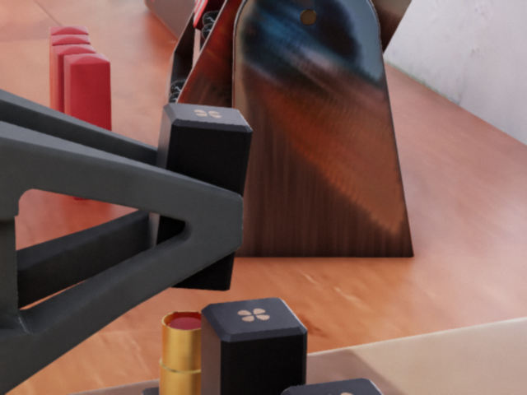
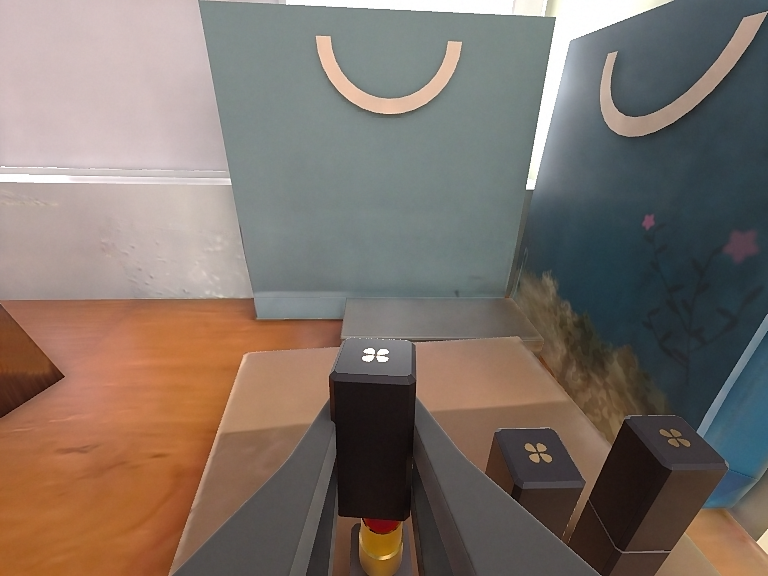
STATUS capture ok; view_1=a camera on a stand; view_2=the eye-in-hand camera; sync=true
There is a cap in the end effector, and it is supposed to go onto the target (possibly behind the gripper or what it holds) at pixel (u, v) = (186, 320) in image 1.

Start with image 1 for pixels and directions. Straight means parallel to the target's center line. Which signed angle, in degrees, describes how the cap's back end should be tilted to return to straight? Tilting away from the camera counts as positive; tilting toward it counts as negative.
-2°
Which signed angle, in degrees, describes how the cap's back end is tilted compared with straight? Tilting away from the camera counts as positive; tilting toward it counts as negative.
+2°
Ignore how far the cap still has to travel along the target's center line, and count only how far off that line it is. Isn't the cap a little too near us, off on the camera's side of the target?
No
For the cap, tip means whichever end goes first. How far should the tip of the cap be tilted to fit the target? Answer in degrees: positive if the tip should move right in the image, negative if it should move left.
+7°
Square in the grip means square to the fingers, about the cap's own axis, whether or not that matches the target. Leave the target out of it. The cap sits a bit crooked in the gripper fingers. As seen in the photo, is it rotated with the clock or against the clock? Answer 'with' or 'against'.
with
